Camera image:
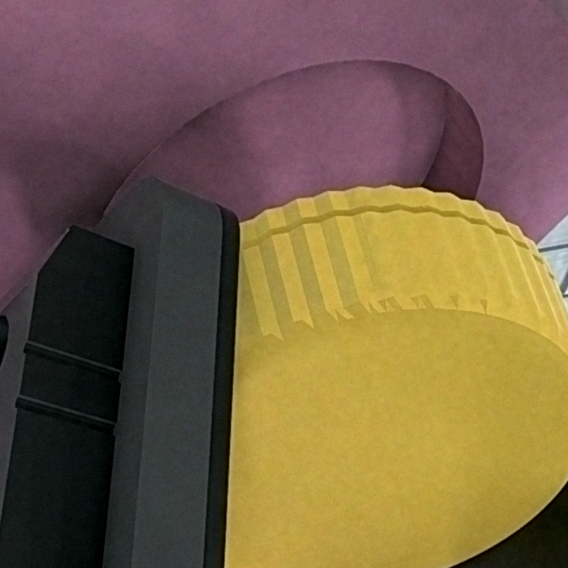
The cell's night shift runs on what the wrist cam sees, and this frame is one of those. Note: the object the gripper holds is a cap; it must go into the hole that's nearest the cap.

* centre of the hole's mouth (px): (295, 235)
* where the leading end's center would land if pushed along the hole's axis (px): (284, 238)
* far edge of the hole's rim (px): (349, 332)
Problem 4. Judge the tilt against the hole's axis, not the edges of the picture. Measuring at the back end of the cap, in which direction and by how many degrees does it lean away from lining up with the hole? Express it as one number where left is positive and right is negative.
+10°
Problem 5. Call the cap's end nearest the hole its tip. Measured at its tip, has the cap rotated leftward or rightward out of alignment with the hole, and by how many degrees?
Rightward, 10°
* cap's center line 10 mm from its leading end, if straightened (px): (398, 442)
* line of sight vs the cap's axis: 47 degrees
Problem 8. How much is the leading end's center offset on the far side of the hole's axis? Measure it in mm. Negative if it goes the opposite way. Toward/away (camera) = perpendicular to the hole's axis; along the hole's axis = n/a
-0.4
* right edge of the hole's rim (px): (481, 130)
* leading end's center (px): (350, 356)
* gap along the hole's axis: 15.5 mm
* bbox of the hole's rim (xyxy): [86, 59, 483, 374]
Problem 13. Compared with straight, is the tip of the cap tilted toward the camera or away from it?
The tip is tilted 13° away from the camera.
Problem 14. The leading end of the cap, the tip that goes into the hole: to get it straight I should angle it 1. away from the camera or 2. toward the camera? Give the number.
2
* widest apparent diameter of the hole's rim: 433 px
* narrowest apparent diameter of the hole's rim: 264 px
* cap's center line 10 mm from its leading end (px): (373, 439)
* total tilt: 17 degrees
